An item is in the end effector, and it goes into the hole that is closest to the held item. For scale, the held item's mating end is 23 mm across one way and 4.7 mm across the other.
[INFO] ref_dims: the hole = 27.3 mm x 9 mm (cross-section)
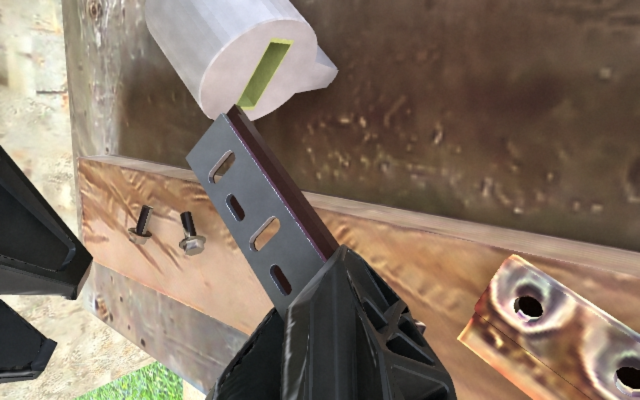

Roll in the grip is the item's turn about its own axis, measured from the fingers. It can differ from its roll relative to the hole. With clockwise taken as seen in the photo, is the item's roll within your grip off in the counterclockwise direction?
No
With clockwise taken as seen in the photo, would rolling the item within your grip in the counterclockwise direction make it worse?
No
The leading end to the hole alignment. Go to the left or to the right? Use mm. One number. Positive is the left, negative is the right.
-23.1
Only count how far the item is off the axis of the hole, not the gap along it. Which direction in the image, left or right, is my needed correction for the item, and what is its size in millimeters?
Right, 23.1 mm
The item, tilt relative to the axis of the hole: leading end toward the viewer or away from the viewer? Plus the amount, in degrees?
5.6 deg away
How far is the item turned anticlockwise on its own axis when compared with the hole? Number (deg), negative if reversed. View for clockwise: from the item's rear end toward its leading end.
-16.5
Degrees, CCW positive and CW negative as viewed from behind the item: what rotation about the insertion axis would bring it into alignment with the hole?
16.5°
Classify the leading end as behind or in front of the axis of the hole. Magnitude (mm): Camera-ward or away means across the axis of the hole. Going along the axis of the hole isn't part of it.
11.0 mm in front
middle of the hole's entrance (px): (261,76)
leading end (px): (211,132)
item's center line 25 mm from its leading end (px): (251,193)
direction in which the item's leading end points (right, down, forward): [-0.54, -0.74, 0.40]
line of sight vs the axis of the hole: 55.6 deg
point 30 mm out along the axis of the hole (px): (311,142)
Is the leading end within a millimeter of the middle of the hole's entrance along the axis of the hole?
no
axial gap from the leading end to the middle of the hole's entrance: 13.5 mm
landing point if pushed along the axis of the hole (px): (190,100)
